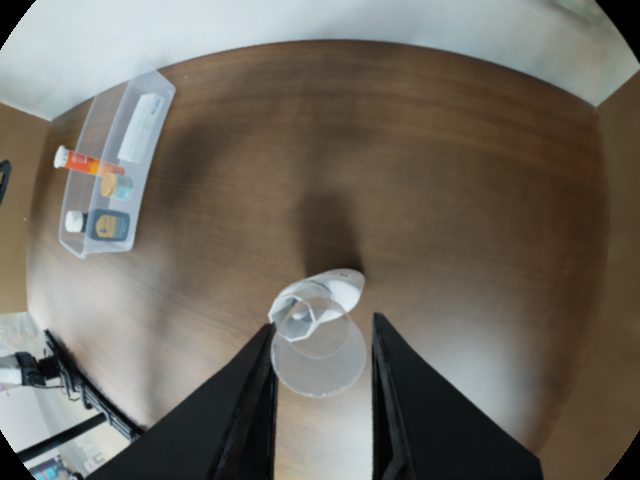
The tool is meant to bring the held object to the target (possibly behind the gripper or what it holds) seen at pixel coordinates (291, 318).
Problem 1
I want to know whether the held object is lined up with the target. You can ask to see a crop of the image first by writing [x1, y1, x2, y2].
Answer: [200, 220, 430, 450]
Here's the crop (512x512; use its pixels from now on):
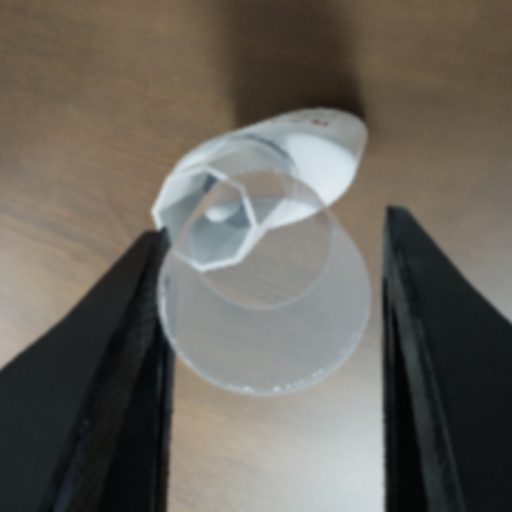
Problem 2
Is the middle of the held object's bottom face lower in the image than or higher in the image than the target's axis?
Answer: Lower
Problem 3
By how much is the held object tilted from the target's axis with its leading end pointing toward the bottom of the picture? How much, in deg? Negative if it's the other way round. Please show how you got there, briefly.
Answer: Leading end at (262, 241)
30 mm back along its center line: (262, 274)
If it were straight, that would be at (220, 291)
The difference has a component of 18.0 px toward the top of the picture
At about 5.48 px/mm, that's 18.0 / 5.48 = 3.3 mm
Its back end leans asin(3.3 / 30) = 6° that way, so its leading end points toward the bottom of the picture
So: 6
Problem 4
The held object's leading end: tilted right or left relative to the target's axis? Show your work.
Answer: Leading end at (262, 241)
30 mm back along its center line: (262, 274)
If it were straight, that would be at (220, 291)
The difference has a component of 41.4 px right
At about 5.87 px/mm, that's 41.4 / 5.87 = 7.1 mm
Its back end leans asin(7.1 / 30) = 14° that way, so its leading end points left
So: Left
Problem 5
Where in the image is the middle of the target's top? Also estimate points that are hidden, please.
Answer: (203, 219)
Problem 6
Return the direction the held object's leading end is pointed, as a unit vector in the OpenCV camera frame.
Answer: [-0.01, 0.15, 0.99]
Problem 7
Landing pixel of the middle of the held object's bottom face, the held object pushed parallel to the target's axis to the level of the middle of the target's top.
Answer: (268, 233)
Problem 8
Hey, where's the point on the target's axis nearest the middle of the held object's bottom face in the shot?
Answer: (194, 225)
